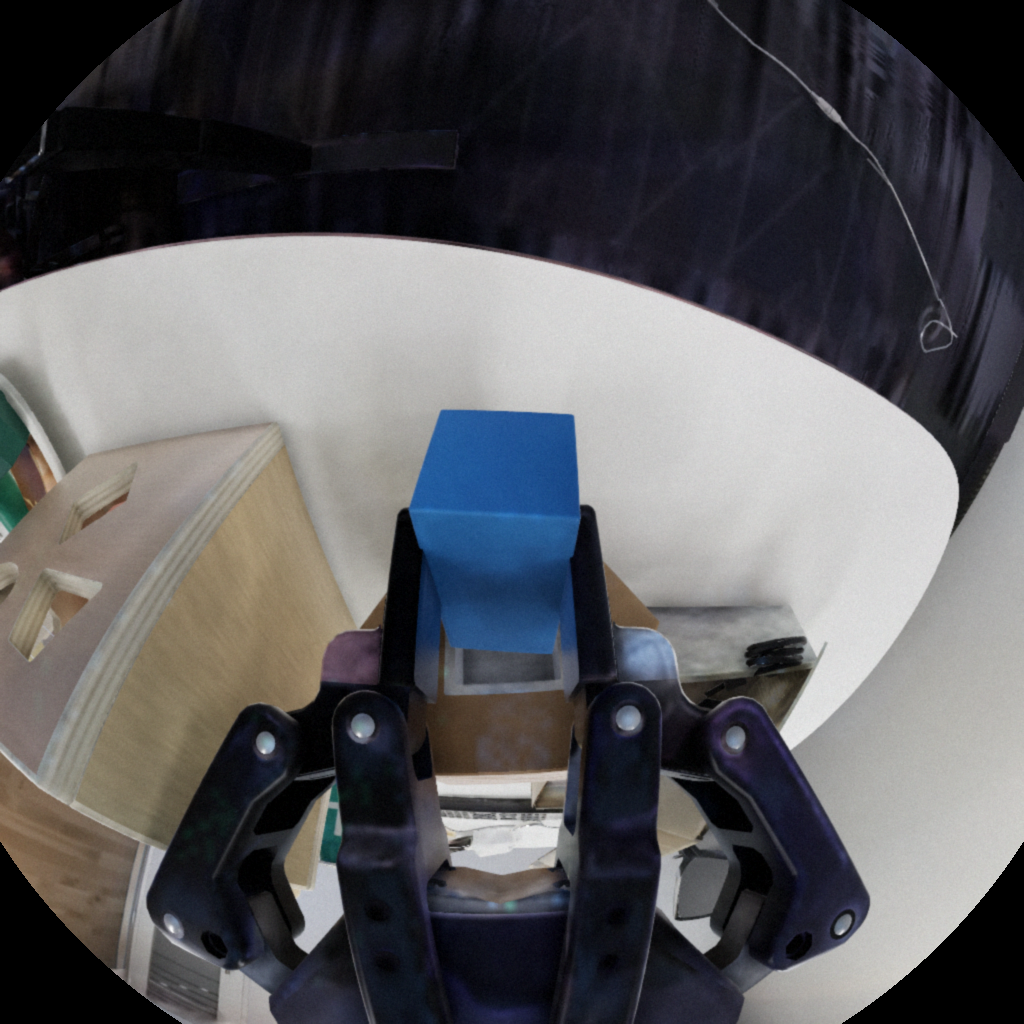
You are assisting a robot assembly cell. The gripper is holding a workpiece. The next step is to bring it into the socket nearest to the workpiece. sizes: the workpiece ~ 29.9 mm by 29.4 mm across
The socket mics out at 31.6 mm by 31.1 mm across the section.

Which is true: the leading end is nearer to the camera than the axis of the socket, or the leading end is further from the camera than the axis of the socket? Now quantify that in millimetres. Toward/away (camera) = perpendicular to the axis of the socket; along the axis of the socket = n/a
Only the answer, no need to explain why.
Further, 6.3 mm
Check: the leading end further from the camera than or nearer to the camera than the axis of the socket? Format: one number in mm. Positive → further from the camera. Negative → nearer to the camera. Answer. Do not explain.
6.3
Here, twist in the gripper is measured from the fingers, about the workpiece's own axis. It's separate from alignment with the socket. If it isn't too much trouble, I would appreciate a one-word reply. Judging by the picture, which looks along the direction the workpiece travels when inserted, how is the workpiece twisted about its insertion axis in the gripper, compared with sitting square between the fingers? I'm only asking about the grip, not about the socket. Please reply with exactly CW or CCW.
CW
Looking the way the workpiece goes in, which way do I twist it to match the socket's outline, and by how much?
Counterclockwise, 7°
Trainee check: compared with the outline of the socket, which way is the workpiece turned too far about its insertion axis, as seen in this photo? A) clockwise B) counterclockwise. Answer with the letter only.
A
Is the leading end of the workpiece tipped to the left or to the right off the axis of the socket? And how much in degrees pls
Left, 1 deg
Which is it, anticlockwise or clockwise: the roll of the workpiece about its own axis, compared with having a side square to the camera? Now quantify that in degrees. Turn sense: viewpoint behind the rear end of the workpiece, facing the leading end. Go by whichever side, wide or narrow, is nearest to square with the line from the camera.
Clockwise, 6 deg
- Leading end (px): [505, 606]
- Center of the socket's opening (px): [505, 634]
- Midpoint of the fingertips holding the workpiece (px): [497, 526]
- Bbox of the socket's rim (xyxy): [454, 587, 561, 684]
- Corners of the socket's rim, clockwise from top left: [456, 592], [550, 587], [561, 679], [454, 684]
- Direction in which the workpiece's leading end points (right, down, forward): [0.00, 0.66, 0.75]
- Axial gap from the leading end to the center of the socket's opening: 6.7 mm
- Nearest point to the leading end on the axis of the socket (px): [504, 625]
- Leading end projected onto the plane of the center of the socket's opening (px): [505, 616]
